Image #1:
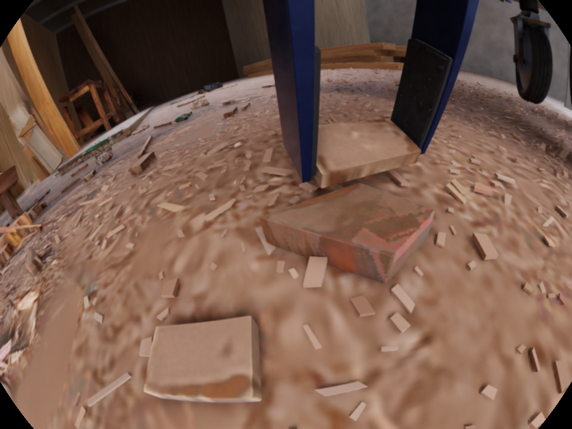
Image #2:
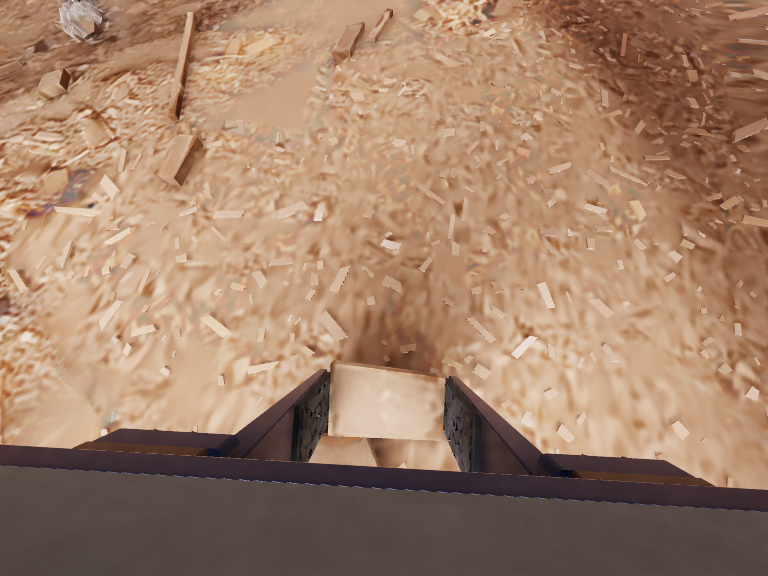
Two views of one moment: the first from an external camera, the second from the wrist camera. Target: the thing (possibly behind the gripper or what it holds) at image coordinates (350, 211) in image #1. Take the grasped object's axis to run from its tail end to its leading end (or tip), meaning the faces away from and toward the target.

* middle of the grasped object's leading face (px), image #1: (357, 150)
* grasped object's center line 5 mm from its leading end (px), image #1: (358, 142)
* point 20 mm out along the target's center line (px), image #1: (349, 159)
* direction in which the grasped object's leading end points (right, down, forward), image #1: [0.06, 0.58, 0.81]
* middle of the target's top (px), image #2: (335, 470)
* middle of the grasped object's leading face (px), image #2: (386, 396)
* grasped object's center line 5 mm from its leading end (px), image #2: (386, 399)
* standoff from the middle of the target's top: 5.9 mm
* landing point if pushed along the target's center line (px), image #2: (387, 396)
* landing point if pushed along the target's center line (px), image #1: (357, 161)

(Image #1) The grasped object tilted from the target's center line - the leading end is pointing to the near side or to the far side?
far side

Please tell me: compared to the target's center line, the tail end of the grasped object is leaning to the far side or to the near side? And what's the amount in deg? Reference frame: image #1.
15° to the near side

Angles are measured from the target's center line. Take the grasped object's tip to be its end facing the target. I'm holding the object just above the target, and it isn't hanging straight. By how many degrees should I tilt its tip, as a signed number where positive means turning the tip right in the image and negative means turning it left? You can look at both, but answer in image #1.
10°

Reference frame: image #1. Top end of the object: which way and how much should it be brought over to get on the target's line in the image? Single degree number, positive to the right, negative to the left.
-10°

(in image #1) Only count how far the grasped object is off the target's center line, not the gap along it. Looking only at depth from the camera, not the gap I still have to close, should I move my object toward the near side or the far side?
Toward the near side.

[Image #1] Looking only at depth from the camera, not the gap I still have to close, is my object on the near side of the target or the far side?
It's on the far side.

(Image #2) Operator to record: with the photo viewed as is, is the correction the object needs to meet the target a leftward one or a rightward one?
Leftward

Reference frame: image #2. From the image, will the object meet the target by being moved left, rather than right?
Yes
